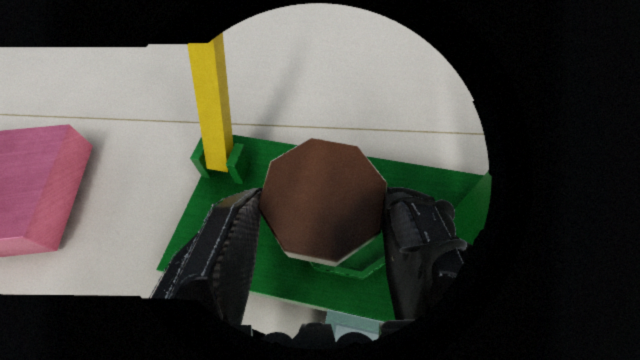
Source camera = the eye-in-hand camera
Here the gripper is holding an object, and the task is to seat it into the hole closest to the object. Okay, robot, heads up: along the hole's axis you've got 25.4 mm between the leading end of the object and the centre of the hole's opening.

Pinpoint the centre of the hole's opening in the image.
(348, 218)
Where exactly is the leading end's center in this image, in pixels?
(323, 207)
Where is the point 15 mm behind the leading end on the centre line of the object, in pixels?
(323, 197)
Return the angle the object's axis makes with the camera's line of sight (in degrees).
15°
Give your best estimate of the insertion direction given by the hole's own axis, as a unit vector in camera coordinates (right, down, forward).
[0.01, 0.51, 0.86]
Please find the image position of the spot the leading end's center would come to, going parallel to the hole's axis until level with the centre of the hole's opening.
(323, 230)
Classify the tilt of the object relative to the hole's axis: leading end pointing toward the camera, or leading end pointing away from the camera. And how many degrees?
away, 10°
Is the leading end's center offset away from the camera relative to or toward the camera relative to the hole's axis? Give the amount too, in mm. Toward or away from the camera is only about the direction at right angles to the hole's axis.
toward, 7.4 mm
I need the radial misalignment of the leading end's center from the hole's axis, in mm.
13.7 mm
